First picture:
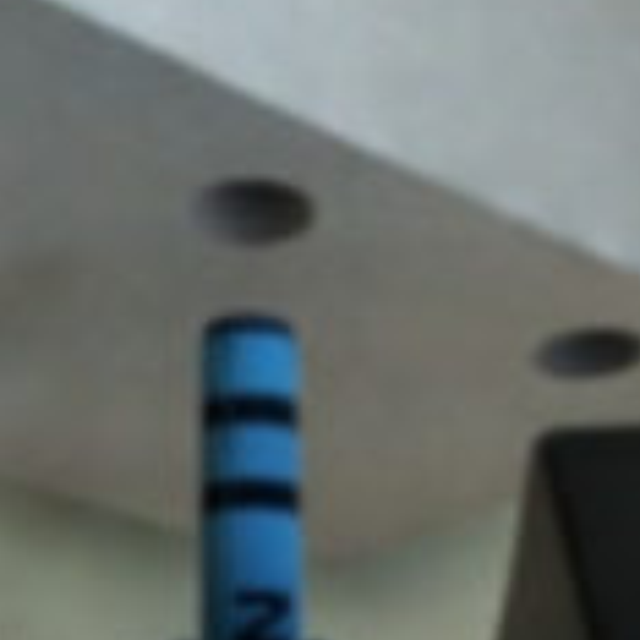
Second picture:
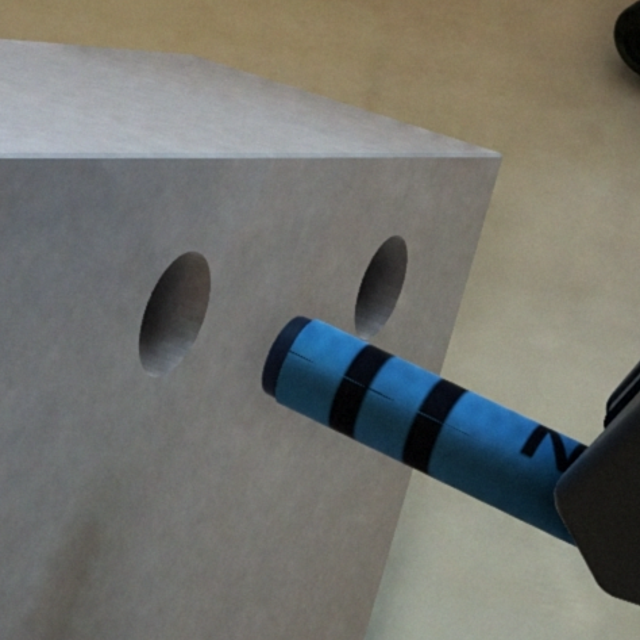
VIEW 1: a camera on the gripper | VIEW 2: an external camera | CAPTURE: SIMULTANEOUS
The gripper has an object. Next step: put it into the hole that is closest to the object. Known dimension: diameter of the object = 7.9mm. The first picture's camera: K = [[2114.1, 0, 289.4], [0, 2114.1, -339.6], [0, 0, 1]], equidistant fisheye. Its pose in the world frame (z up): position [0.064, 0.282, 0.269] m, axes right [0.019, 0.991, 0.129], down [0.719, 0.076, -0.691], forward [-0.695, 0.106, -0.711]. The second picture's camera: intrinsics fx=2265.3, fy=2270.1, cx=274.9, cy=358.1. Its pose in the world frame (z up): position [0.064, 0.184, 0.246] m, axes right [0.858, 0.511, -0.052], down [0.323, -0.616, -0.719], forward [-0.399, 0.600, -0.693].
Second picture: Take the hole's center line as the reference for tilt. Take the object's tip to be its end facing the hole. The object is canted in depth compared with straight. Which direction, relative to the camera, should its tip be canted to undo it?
Away from the camera
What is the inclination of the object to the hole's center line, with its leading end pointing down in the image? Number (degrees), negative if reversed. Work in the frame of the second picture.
-5
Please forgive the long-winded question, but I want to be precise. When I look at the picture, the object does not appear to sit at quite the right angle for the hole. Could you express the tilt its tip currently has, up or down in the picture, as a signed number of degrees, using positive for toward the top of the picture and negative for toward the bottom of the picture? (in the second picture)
+5°
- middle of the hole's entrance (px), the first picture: (248, 213)
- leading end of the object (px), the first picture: (248, 326)
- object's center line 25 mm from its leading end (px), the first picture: (250, 624)
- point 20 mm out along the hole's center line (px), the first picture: (250, 429)
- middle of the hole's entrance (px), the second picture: (175, 314)
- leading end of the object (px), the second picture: (280, 352)
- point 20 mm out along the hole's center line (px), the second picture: (375, 389)
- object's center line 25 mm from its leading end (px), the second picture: (542, 477)
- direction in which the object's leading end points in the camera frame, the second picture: [-0.86, -0.41, 0.29]
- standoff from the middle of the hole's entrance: 10.8 mm
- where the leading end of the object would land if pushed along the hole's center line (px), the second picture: (174, 313)
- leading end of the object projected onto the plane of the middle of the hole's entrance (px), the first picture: (247, 212)
